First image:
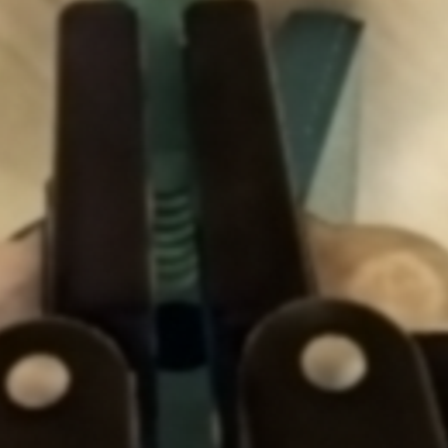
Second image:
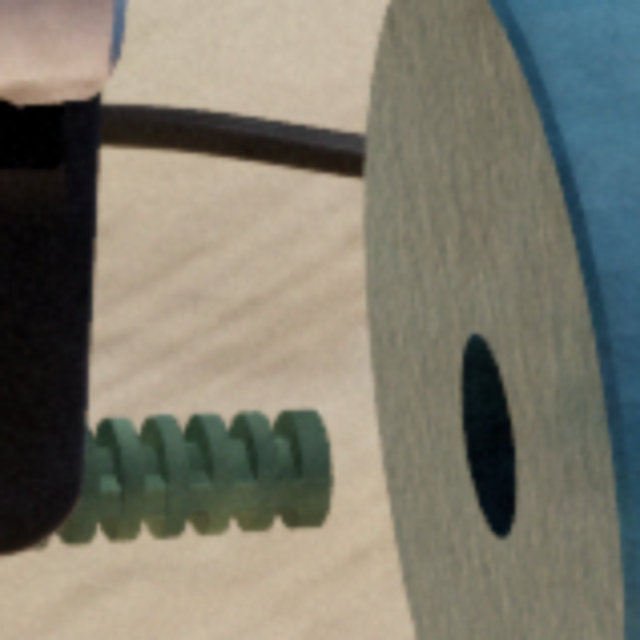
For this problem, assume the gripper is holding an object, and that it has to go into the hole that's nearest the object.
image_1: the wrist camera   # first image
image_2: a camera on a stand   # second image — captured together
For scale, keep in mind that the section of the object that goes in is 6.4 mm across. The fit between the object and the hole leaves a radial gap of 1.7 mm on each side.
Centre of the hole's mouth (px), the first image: (176, 335)
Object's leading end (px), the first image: (169, 269)
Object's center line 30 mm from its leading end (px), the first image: (157, 30)
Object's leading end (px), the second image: (317, 468)
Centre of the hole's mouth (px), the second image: (488, 436)
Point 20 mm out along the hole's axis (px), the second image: (80, 491)
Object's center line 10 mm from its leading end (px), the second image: (113, 479)
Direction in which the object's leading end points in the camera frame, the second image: [0.94, -0.06, 0.33]
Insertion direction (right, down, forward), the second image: [0.95, -0.13, 0.28]
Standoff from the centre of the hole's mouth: 8.6 mm
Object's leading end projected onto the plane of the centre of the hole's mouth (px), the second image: (491, 444)
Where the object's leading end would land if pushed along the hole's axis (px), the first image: (171, 334)
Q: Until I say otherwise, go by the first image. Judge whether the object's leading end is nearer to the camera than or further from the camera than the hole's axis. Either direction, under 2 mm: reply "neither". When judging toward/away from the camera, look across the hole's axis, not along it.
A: neither
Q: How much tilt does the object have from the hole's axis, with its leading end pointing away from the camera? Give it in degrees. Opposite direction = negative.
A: 5
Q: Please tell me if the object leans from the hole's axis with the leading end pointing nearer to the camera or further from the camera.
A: Further
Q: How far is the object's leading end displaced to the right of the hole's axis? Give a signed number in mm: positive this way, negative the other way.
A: -0.5
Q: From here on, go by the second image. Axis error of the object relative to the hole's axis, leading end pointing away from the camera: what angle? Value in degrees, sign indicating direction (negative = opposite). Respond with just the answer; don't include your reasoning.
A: 3
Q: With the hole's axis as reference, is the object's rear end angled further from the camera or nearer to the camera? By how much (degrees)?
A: Nearer, 3°
